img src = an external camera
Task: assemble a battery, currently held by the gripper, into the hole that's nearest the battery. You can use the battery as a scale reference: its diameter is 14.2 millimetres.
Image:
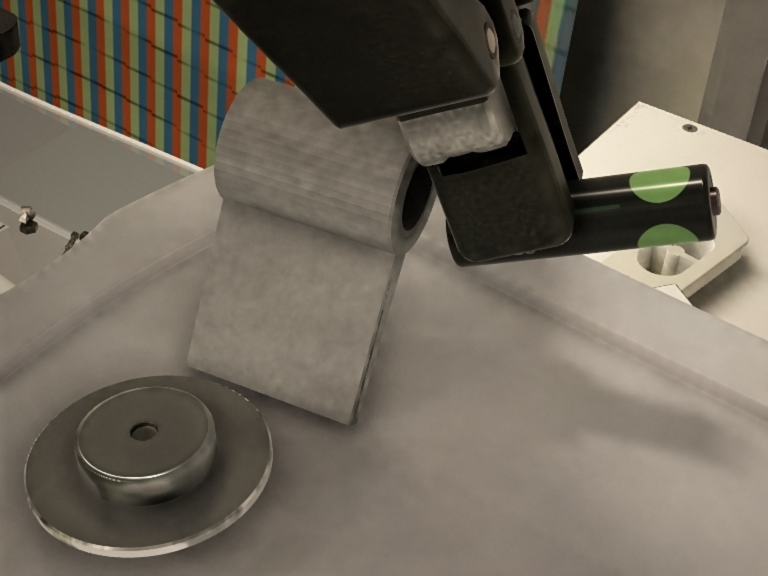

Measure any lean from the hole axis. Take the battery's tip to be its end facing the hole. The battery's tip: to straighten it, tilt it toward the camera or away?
Toward, by 1.8°.

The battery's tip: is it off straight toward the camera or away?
Away, by 1.8°.

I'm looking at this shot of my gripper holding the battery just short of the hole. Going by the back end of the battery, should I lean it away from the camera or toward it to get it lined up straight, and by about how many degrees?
Away from the camera, 1.8°

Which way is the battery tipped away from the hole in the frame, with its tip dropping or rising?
dropping

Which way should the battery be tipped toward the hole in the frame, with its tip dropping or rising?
rising

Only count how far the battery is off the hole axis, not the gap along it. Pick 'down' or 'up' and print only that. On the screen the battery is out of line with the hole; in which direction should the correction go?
up

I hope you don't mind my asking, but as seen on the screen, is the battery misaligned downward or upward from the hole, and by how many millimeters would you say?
Downward, 5.1 mm

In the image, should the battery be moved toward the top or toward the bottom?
Top

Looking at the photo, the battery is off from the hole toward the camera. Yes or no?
No

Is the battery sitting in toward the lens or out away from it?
out
